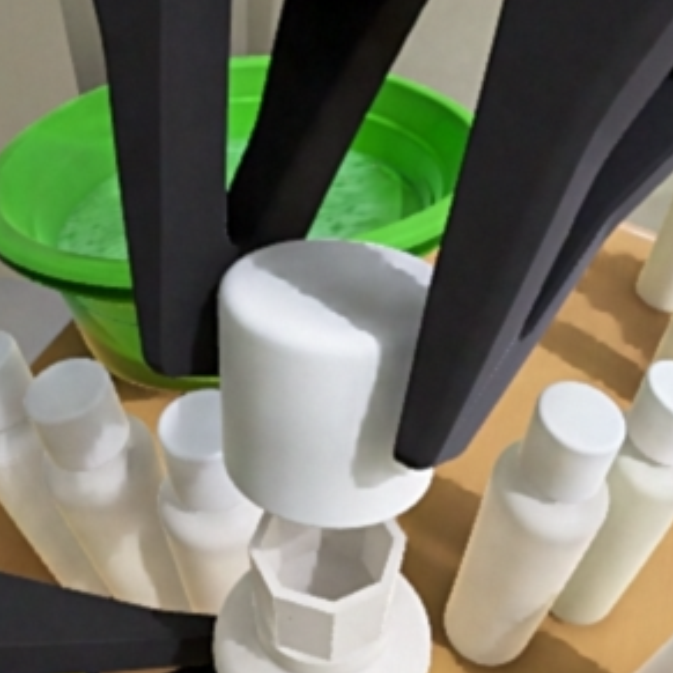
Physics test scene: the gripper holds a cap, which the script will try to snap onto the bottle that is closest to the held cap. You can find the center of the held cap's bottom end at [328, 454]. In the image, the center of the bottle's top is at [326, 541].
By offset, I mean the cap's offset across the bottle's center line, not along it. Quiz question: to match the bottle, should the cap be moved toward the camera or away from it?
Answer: Toward it
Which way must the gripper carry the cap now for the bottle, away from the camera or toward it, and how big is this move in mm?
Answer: Toward the camera, 6.5 mm.
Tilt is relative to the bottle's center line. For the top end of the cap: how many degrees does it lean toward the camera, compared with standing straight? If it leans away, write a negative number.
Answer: -10°
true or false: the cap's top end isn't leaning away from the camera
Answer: false
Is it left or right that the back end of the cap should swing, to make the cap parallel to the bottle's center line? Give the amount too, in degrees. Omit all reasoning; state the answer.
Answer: Left, 3°
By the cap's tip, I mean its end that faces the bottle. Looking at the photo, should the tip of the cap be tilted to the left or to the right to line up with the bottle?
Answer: To the right.
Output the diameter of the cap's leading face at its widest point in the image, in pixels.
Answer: 209 px
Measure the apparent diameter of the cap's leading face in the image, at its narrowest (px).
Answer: 135 px
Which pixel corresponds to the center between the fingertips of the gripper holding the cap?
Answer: [301, 415]
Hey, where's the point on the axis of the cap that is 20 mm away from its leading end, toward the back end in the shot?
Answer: [342, 306]
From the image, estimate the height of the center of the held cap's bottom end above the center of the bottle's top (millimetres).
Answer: 9.4 mm
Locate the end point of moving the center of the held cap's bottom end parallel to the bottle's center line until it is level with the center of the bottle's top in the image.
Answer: [326, 500]
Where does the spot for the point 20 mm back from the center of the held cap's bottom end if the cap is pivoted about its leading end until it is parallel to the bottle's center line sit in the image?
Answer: [330, 323]
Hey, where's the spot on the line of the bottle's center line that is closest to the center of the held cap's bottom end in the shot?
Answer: [328, 497]
